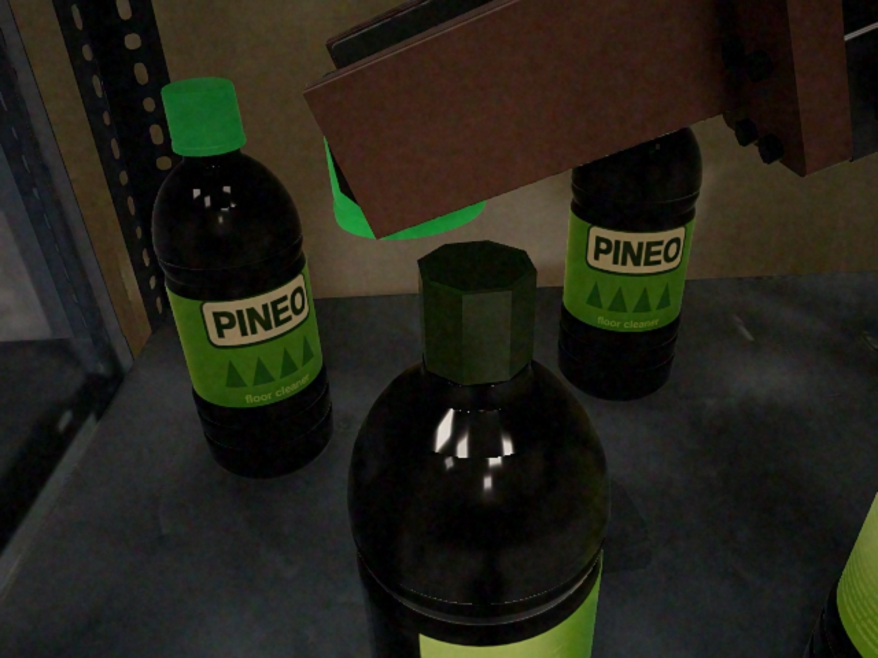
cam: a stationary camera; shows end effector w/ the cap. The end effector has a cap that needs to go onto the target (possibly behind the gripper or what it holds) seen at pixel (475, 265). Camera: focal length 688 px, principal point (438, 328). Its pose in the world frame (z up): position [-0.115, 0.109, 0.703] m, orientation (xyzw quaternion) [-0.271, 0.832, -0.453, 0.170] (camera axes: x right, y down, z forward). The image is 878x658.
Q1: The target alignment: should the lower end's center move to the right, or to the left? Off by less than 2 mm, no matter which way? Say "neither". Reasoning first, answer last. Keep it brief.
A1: Lower end at (410, 207), target at (475, 265)
Gap along the axis ≈ 11.4 mm
Pushed straight on, it lands at (413, 258)
Its miss has a component of 60.9 px to the left
Scale that way ≈ 4.84 px/mm
Offset = 60.9 / 4.84 = 12.6 mm
Answer: Right
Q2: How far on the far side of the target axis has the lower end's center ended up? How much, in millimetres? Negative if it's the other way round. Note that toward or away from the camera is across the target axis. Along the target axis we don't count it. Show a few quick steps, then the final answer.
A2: Lower end at (410, 207), target at (475, 265)
Gap along the axis ≈ 11.4 mm
Pushed straight on, it lands at (413, 258)
Its miss has a component of 9.5 px further from the camera
Scale that way ≈ 2.17 px/mm
Offset = 9.5 / 2.17 = 4.4 mm
Answer: 4.4
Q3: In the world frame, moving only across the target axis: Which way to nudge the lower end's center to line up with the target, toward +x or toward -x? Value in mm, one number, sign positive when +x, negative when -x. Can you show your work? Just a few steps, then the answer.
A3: Move to the right ≈ 12.6 mm, along [-0.79, -0.61, 0.00]
Move further from the camera ≈ -4.4 mm, along [0.61, -0.79, 0.00]
x: 12.6 × -0.79 + -4.4 × 0.61 = -12.6 mm
Answer: -12.6
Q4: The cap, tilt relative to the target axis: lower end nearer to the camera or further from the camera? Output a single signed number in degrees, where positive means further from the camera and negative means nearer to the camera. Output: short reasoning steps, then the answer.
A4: If it were straight, the cap would be seen about 68° from end-on
It's seen about 68° from end-on
Its top leans 68 - 68 = 0°
Answer: 0
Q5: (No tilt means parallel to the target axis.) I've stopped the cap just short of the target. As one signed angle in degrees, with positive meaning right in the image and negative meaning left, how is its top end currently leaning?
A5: -3°
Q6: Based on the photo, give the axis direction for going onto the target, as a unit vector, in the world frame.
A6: [0.00, 0.00, -1.00]
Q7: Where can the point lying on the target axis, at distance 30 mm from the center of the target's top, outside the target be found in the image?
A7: (473, 116)
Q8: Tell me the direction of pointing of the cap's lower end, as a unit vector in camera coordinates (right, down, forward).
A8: [0.10, 0.84, 0.54]
